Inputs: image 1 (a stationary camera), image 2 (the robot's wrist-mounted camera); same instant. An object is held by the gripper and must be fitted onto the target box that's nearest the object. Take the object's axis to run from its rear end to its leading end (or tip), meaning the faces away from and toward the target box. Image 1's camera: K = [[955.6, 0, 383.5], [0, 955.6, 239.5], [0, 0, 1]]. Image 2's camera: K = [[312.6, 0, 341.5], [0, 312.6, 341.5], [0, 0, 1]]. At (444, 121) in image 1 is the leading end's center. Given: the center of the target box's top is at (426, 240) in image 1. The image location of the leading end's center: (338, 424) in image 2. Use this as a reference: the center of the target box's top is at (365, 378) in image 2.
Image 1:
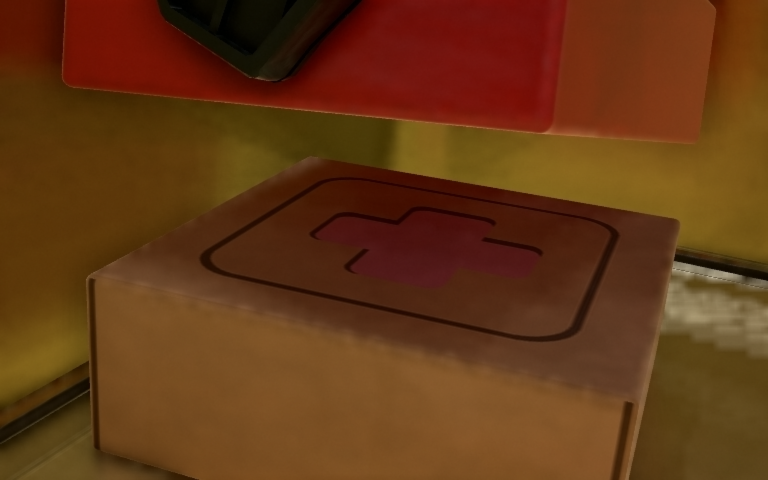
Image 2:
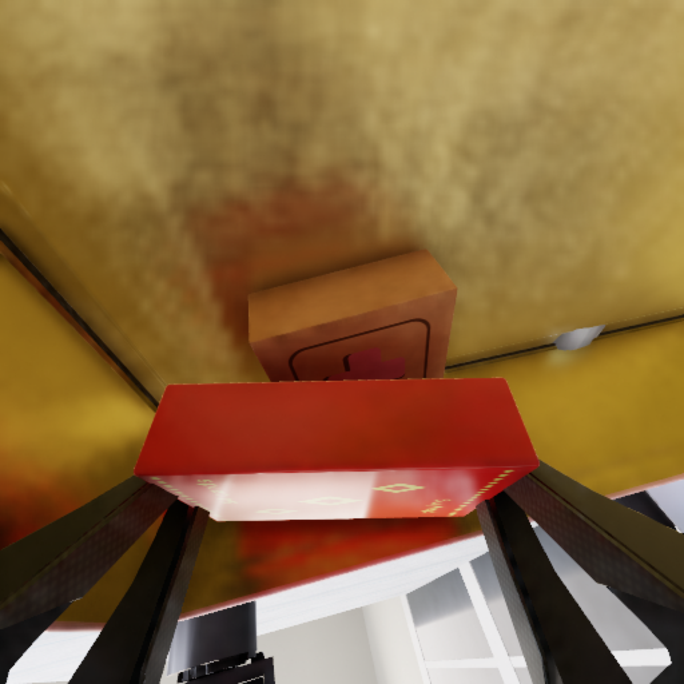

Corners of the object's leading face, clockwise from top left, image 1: (56, 85), (398, 115), (699, 144), (547, 134)
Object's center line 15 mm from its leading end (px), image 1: (455, 7)
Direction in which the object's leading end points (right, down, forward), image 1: [-0.09, 0.99, 0.13]
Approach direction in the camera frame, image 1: [-0.08, 0.93, 0.35]
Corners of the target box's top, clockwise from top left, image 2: (246, 343), (460, 286), (441, 401), (301, 440)
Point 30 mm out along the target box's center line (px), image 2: (394, 464)
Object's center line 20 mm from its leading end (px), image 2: (339, 493)
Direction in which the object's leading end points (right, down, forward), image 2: [-0.02, -0.78, 0.63]
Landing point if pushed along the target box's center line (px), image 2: (330, 392)
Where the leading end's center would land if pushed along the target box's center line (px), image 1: (435, 209)
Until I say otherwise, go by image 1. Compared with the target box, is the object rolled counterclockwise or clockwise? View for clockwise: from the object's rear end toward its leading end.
Clockwise
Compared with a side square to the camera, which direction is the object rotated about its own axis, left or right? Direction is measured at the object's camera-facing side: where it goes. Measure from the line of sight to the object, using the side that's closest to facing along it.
Left
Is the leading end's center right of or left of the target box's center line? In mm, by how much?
Right, 1 mm
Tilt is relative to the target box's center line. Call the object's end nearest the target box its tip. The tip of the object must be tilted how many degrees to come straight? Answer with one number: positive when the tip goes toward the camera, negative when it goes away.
-13°
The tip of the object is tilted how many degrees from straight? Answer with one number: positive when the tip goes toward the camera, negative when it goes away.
+13°
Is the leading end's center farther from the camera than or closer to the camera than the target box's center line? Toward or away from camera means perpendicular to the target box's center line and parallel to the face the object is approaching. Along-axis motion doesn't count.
Farther
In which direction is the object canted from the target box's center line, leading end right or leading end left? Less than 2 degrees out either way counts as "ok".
ok
